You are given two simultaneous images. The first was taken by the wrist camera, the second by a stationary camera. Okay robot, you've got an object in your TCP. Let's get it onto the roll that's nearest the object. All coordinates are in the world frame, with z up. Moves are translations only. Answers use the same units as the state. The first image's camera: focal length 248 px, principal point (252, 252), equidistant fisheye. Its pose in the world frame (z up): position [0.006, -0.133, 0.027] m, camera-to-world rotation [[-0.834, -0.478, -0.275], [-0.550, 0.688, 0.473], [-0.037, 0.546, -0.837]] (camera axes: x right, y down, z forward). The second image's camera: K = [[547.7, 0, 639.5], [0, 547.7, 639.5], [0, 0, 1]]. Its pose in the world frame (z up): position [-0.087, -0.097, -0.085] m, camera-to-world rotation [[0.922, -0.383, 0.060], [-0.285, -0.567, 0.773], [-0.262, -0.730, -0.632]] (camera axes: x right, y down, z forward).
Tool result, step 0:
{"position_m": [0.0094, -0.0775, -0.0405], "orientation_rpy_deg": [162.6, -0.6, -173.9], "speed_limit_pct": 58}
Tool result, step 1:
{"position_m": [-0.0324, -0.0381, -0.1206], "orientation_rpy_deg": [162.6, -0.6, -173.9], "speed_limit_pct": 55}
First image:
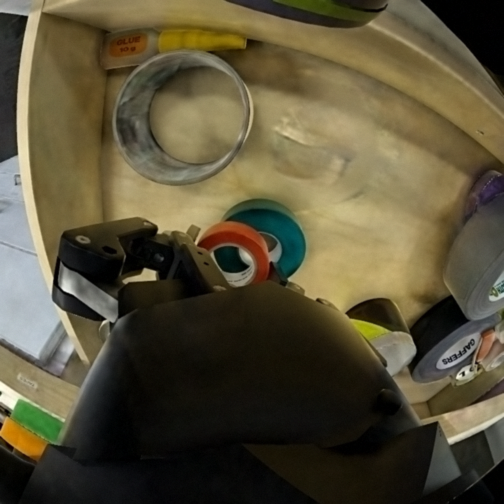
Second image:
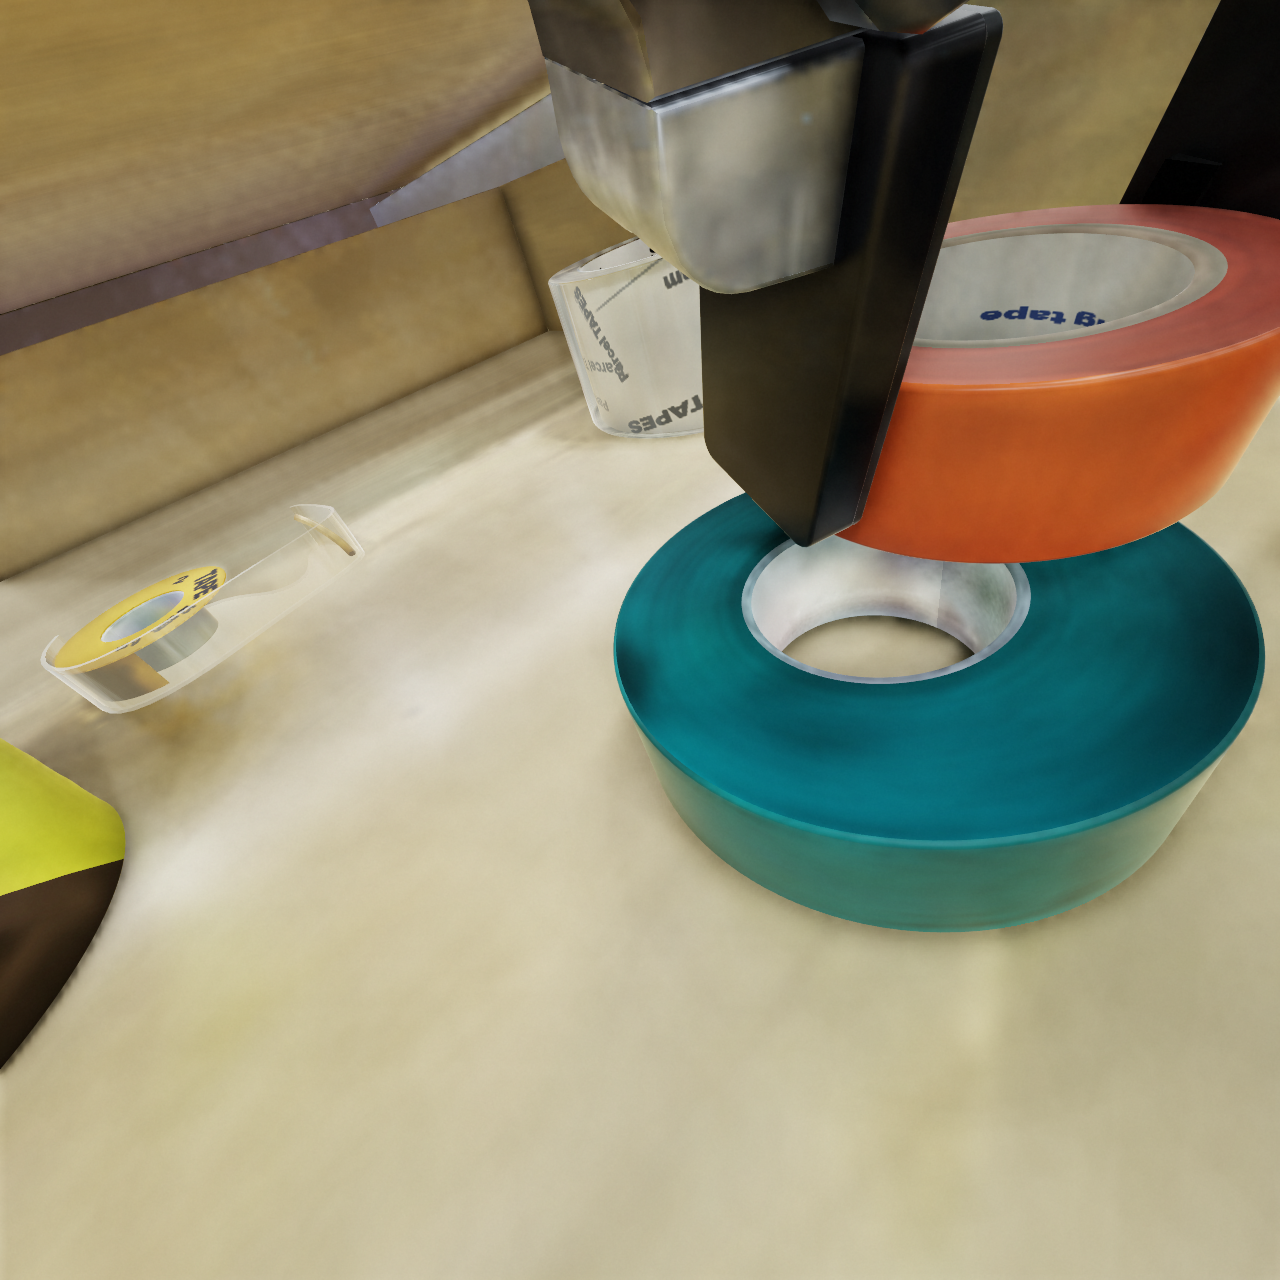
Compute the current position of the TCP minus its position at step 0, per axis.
[-0.0418, 0.0394, -0.0801]
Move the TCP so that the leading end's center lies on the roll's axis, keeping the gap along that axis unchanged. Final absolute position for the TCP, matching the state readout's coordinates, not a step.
[-0.0514, -0.0456, -0.1206]
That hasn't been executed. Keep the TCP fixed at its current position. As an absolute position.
[-0.0324, -0.0381, -0.1206]
